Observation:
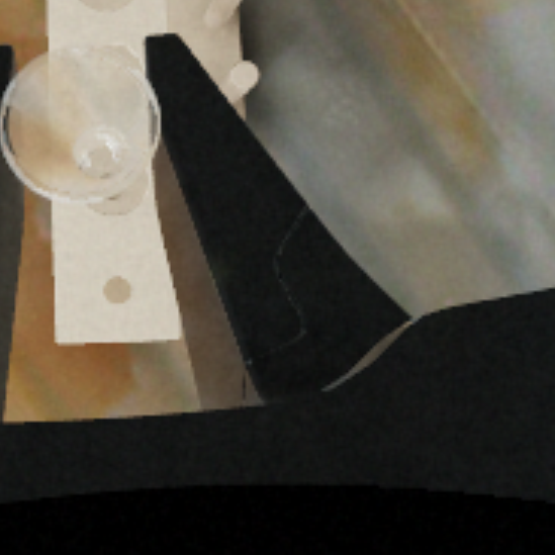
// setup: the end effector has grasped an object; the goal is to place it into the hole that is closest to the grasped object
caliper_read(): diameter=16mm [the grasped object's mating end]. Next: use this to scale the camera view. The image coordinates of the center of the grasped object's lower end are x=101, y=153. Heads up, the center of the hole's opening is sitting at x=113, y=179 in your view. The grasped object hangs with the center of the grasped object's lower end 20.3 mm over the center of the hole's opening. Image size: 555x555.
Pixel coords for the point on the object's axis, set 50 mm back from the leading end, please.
x=98, y=149

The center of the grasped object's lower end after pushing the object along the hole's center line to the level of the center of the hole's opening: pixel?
x=101, y=156

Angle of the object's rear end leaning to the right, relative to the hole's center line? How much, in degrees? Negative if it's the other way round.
-1

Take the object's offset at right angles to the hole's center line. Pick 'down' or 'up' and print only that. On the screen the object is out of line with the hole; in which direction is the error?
up

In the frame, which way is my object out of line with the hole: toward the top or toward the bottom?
top

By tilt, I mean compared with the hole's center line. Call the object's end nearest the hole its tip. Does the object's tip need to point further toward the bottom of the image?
Yes

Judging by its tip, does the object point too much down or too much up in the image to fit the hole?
up
